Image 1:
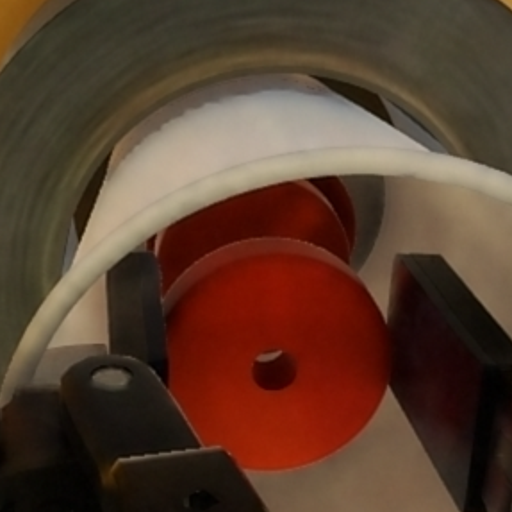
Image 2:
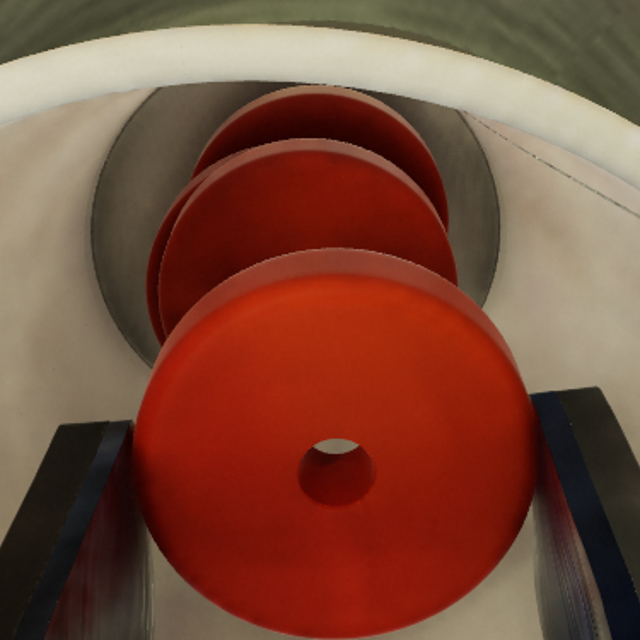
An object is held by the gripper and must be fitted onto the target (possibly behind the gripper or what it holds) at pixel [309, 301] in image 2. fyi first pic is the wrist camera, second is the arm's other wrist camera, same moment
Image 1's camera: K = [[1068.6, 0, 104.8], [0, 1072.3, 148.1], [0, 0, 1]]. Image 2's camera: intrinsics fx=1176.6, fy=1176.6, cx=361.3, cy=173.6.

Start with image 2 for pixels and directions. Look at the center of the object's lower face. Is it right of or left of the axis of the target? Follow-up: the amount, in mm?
Right, 2.7 mm
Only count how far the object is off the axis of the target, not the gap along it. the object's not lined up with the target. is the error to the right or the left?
to the right
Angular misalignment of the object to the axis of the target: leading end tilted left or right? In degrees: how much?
Right, 1 degree
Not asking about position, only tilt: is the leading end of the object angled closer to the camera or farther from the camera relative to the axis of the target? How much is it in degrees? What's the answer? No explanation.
Closer, 1 degree
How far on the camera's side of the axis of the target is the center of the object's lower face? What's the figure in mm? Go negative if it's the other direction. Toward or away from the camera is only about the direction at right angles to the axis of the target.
-1.1
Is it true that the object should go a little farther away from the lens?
No
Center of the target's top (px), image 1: [254, 271]
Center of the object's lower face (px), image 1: [264, 341]
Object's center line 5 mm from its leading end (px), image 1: [269, 355]
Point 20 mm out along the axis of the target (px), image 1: [270, 320]
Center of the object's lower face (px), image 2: [335, 421]
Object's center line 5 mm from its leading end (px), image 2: [336, 446]
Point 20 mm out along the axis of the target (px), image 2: [308, 369]
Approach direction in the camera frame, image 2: [-0.04, -0.26, 0.97]
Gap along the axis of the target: 29.9 mm
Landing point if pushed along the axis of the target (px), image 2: [331, 309]
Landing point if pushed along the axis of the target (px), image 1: [240, 265]
